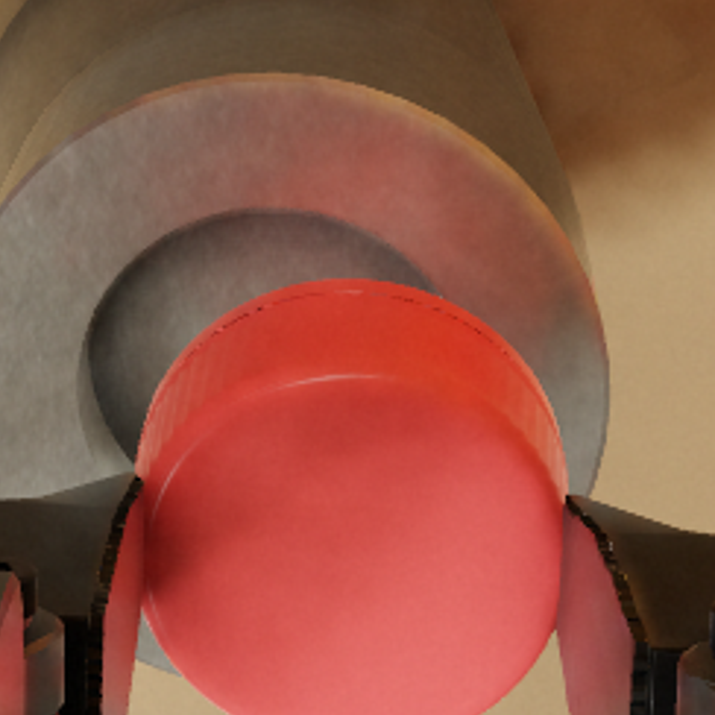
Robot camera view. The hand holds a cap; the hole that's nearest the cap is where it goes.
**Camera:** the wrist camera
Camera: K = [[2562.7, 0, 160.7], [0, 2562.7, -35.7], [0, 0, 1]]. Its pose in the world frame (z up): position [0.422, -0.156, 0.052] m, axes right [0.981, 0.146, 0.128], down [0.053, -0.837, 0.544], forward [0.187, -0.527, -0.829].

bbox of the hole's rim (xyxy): [77, 207, 471, 574]
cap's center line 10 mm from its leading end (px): (349, 525)
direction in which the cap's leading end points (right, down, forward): [0.08, -0.28, 0.96]
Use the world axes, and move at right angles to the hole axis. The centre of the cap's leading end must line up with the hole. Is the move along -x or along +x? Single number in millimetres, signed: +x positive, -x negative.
-7.7
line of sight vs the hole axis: 23°
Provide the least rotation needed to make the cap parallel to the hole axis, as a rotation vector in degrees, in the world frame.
[-2, -1, 0]
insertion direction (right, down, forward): [0.09, -0.24, 0.97]
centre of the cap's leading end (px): (350, 472)
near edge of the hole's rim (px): (287, 207)
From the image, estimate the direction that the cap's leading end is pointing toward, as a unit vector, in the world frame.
[0.24, -0.26, -0.94]
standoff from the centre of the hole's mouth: 29.6 mm
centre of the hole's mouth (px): (273, 394)
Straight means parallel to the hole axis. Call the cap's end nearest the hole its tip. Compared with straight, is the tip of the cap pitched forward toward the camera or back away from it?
The tip is pitched forward toward the camera.
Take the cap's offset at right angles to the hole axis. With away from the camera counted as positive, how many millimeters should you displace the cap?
5.7 mm
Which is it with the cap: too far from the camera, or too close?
Too close to the camera, 5.7 mm.
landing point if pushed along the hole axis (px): (355, 351)
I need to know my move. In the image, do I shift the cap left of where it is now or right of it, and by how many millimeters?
Left of it, 8.2 mm
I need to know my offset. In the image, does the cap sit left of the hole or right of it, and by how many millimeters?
Right of it, 8.2 mm
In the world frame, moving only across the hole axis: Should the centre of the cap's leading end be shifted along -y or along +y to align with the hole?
-y
